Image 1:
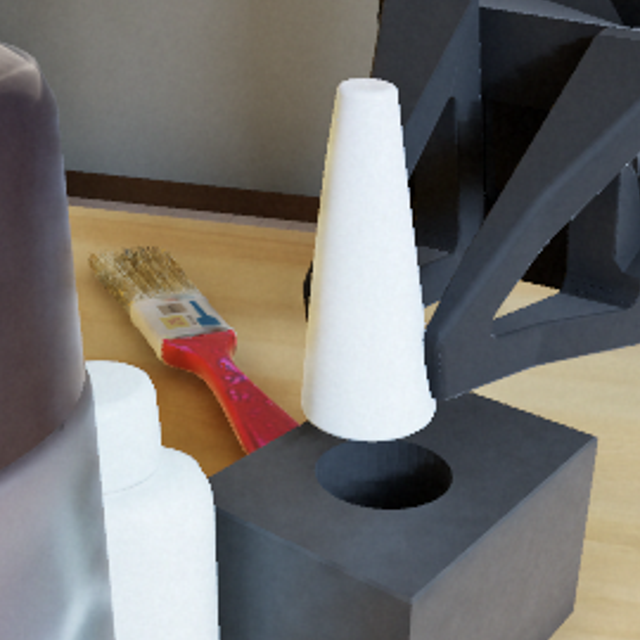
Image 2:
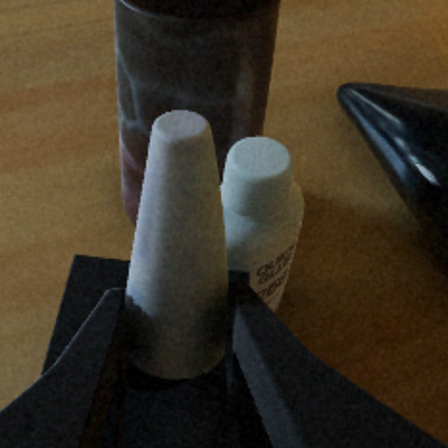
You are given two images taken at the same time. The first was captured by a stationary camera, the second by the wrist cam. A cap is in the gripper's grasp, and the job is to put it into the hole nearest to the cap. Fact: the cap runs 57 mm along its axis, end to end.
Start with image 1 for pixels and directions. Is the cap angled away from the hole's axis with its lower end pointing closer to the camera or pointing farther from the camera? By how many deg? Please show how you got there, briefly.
If it were straight, the cap would be seen about 61° from end-on
It's seen about 58° from end-on
Its top leans 61 - 58 = 3° closer to the camera, so its lower end points farther from the camera
=> Farther, 3 deg
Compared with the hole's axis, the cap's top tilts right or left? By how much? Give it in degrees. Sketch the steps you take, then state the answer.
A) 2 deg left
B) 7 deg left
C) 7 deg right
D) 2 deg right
Lower end at [368, 407]
50 mm back along its center line: [367, 127]
If it were straight, that would be at [378, 122]
The difference has a component of 10.8 px left
At about 6.6 px/mm, that's 10.8 / 6.6 = 1.6 mm
Its top leans asin(1.6 / 50) = 2° that way, so its lower end points right
=> A
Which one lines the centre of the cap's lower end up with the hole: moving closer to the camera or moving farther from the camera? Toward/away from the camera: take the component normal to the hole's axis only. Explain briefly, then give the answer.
Image 1: lower end at [368, 407], hole at [383, 472]
Image 2: lower end at [174, 338], hole at [151, 348]
Let g be the gap along the axis, d the offset away from image 1's camera, and s the offset to the right in image 1
s ≈ -3.1 mm
In image 1 it looks 11.0 mm out along the axis: 0.85 g + 0.53 d + 0.01 s = 11.0
In image 2 it looks 2.0 mm out along the axis: 0.49 g - 0.77 d - 0.4 s = 2.0
Solving: g = 9.7 mm, d = 5.2 mm
=> Closer
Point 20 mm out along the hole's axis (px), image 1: [388, 369]
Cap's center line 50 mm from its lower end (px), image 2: [180, 157]
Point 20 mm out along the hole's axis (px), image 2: [150, 301]
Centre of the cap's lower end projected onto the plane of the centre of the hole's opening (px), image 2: [173, 359]
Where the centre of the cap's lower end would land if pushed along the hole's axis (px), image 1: [366, 456]
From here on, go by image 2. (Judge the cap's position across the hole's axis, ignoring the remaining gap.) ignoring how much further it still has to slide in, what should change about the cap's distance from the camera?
make it farther
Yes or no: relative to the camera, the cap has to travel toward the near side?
No
